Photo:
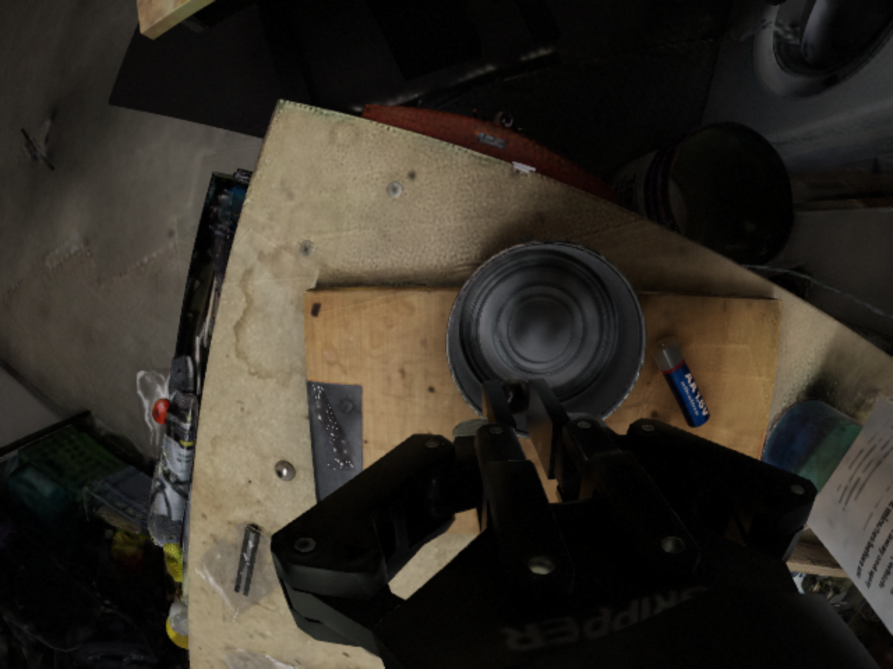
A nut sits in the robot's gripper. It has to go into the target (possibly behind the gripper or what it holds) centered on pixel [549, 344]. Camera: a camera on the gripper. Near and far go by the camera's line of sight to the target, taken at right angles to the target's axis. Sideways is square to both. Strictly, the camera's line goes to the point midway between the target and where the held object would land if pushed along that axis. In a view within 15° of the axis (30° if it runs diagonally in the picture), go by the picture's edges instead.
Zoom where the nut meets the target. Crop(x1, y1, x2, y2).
crop(320, 110, 770, 560)
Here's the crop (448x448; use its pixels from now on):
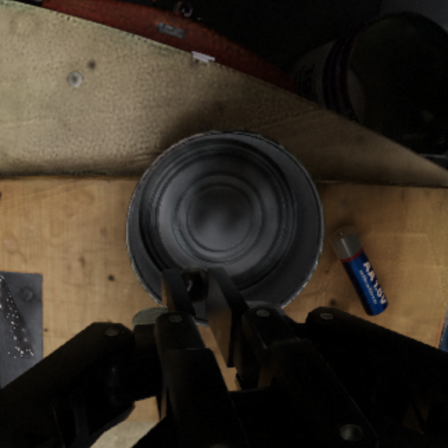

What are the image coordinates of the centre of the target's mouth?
[228, 232]

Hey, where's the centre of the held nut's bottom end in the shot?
[192, 284]

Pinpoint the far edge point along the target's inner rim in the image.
[257, 319]

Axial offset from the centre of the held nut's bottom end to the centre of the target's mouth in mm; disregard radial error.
Can't tell exactly when looking along the axis: about 2 to 22 mm. A side view would settle it.

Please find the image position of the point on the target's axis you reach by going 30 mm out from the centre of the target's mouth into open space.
[239, 251]

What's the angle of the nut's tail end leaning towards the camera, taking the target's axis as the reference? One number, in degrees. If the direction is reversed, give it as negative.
-6

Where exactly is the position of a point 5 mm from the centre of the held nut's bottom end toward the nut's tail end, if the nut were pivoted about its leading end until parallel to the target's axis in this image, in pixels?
[193, 288]

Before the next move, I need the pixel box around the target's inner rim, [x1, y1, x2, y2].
[128, 131, 322, 325]

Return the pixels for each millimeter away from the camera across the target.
2.3

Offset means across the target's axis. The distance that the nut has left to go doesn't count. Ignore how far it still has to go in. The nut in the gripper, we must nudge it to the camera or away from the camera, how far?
To the camera, 10 mm.

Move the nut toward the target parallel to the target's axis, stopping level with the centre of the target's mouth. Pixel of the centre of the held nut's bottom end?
[190, 270]

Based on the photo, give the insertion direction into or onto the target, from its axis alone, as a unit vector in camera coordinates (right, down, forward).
[0.08, -0.20, 0.98]

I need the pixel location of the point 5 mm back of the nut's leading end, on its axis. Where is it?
[194, 289]
